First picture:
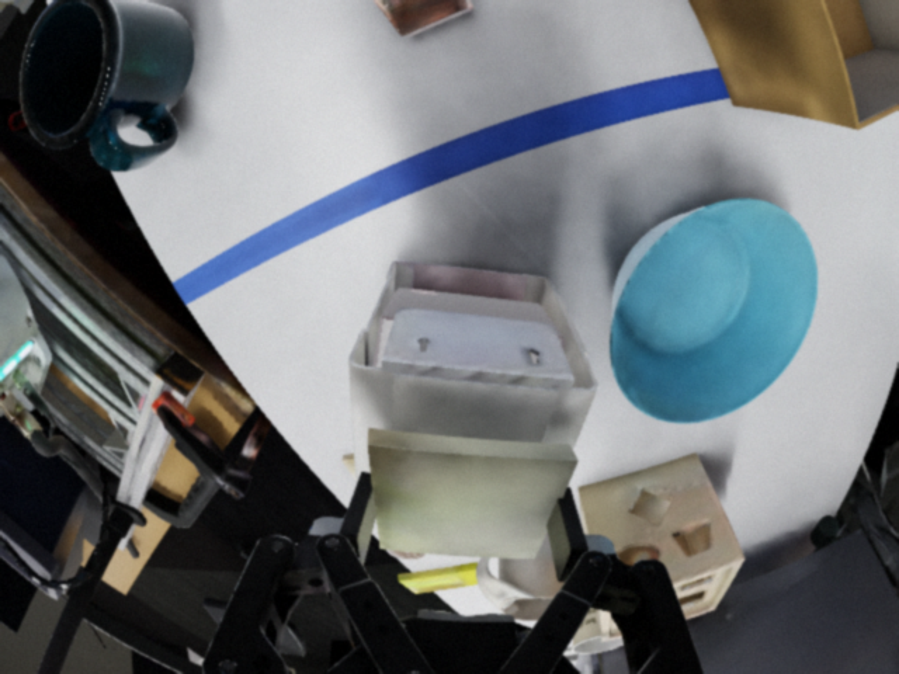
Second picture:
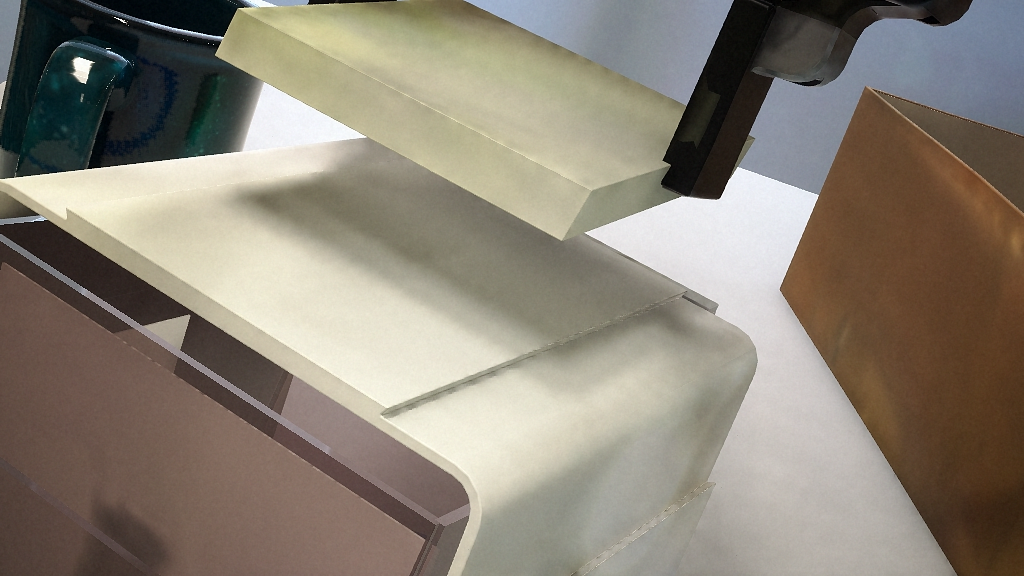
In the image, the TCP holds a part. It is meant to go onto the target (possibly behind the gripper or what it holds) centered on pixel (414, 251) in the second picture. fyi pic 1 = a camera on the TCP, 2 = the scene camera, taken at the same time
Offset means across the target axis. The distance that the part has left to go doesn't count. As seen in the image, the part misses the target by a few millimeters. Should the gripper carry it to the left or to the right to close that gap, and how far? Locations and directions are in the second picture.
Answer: To the left, 5.7 mm

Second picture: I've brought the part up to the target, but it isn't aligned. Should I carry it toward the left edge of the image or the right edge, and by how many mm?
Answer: The left edge, 5.7 mm

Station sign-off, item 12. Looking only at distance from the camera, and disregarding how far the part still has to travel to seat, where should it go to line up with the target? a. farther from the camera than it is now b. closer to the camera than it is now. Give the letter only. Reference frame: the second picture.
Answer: b
